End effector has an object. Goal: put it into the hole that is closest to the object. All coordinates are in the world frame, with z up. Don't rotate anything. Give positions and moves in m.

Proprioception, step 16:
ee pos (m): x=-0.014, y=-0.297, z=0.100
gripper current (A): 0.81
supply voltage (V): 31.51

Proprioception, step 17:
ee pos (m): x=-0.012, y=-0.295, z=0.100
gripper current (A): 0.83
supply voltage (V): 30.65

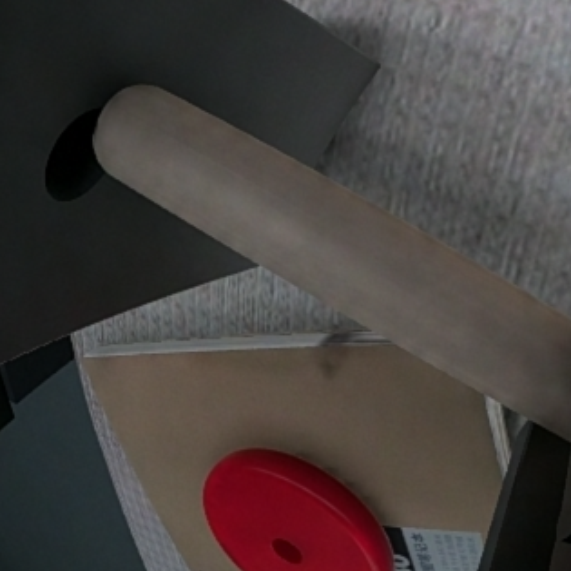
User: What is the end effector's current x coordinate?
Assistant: -0.012 m
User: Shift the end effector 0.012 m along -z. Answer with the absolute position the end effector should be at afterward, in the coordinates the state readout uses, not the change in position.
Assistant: x=-0.012, y=-0.295, z=0.088
